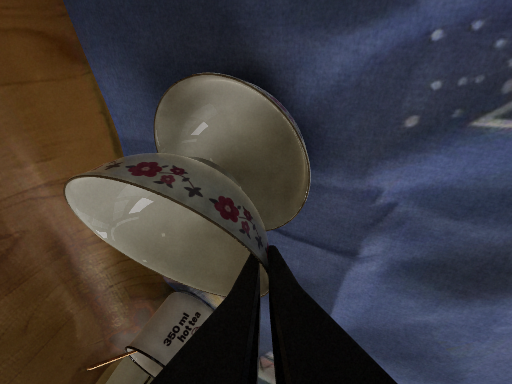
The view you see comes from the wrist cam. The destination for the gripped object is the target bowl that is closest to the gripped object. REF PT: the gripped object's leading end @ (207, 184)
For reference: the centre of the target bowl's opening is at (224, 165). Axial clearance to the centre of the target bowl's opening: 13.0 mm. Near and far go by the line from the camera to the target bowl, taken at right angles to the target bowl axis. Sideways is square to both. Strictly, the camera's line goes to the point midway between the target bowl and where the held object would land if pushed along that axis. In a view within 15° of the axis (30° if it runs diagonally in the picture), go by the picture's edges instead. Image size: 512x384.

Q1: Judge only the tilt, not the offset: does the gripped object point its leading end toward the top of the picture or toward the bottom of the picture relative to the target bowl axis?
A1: up
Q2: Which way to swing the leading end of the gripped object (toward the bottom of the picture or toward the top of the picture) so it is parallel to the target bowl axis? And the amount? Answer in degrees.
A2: down, 13°
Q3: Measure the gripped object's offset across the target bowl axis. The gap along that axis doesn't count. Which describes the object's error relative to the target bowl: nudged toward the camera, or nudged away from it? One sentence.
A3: It's nudged away from the camera.
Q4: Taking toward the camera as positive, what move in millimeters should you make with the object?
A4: 5 mm
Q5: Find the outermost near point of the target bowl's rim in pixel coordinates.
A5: (279, 112)
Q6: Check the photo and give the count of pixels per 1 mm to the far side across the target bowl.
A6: 1.4
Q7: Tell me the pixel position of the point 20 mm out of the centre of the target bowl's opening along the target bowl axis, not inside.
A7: (203, 186)
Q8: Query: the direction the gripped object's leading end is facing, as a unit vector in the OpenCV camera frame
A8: [0.33, -0.75, 0.57]
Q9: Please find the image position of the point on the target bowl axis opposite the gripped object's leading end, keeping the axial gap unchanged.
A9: (211, 178)
